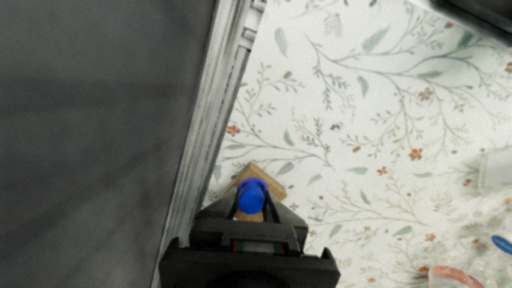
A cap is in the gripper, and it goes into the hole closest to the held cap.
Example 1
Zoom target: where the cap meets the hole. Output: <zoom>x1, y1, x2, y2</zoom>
<zoom>200, 140, 300, 240</zoom>
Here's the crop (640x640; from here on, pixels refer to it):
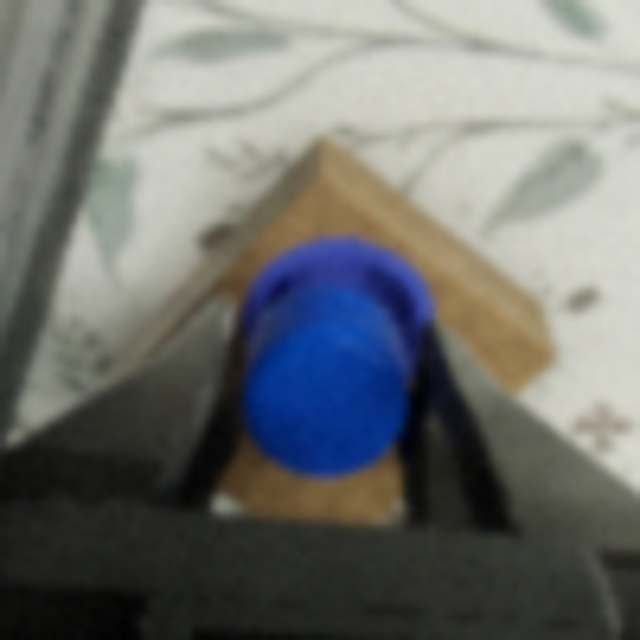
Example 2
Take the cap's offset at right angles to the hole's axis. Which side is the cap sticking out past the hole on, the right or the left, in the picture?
left
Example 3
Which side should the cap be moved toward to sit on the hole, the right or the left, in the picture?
right
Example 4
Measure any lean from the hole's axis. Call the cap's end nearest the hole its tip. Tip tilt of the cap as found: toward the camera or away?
As found, the tip is tilted 6° away from the camera.
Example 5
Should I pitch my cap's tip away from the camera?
No.
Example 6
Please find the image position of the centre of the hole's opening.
[339, 323]
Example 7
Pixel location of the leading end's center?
[325, 356]
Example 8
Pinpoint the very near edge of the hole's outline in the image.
[342, 255]
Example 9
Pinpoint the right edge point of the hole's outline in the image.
[417, 326]
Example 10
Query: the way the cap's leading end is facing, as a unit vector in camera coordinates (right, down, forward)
[-0.02, -0.20, 0.98]
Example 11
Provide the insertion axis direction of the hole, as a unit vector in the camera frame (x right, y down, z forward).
[0.00, -0.31, 0.95]
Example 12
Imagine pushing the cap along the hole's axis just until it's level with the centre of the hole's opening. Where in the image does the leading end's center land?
[327, 321]
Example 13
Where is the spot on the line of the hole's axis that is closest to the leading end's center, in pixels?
[338, 359]
